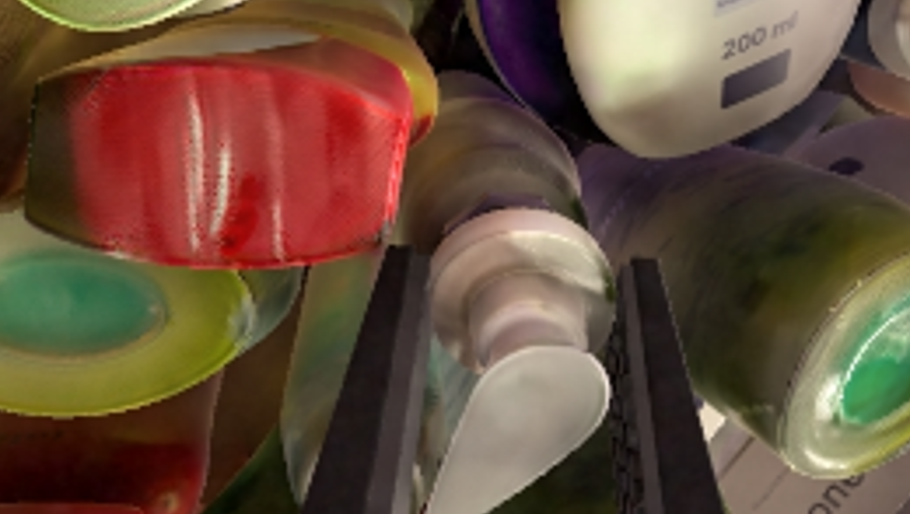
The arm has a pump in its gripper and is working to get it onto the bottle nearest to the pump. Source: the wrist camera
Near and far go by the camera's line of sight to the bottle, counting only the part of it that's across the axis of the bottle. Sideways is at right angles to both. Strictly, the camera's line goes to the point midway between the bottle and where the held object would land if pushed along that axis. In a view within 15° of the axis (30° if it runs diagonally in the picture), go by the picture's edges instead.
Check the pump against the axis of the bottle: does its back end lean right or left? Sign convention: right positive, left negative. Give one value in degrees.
-10
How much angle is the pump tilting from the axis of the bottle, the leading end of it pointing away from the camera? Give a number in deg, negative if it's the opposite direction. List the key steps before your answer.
If it were straight, the pump would be seen about 21° from end-on
It's seen about 38° from end-on
Its back end leans 38 - 21 = 17° farther from the camera, so its leading end points closer to the camera
Answer: -17
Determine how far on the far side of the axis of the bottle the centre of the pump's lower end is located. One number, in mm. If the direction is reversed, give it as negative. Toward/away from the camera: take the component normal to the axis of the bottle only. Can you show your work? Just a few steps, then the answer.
Leading end at (517, 283), bottle at (510, 263)
Gap along the axis ≈ 12.3 mm
Pushed straight on, it lands at (509, 260)
Its miss has a component of 3.3 px closer to the camera
Scale that way ≈ 5.18 px/mm
Offset = 3.3 / 5.18 = 0.6 mm
Answer: -0.6
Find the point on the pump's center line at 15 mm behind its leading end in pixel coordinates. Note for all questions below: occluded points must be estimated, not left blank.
(523, 343)
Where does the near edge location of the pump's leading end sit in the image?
(484, 211)
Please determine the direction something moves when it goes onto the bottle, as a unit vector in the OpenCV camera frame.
[-0.15, -0.14, 0.98]
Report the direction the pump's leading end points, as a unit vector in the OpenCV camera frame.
[-0.07, -0.45, 0.89]
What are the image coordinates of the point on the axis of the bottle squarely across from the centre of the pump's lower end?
(518, 286)
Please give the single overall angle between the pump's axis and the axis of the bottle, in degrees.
19
